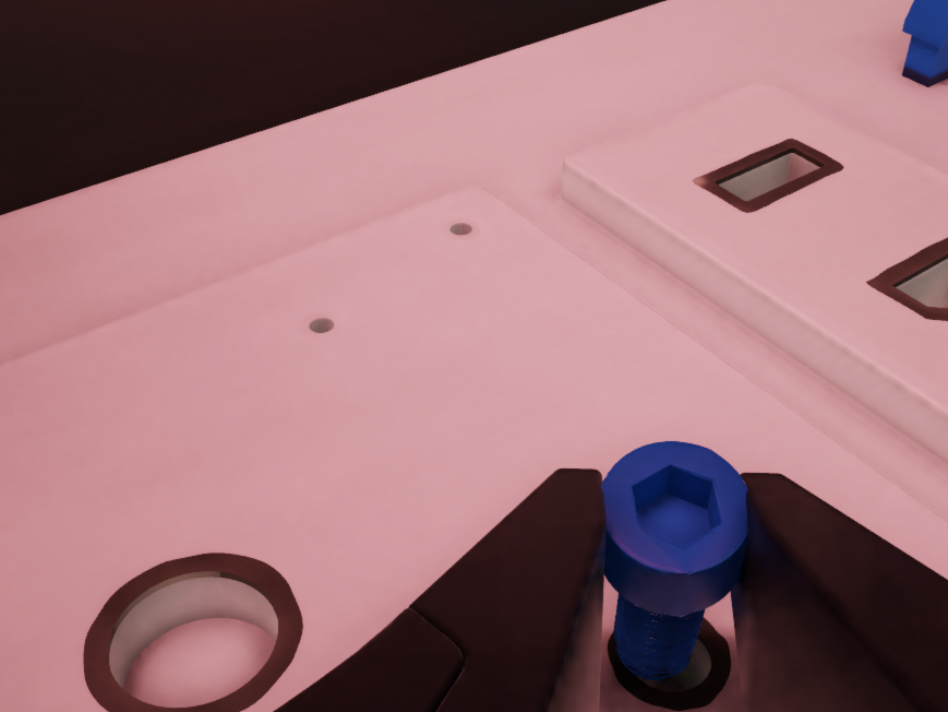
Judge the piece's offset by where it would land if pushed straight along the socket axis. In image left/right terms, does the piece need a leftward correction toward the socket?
No

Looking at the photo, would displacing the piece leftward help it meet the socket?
No

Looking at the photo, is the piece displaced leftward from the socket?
Yes

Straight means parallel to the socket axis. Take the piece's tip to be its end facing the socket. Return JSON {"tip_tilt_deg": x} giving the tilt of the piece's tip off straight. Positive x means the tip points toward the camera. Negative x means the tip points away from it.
{"tip_tilt_deg": -14}
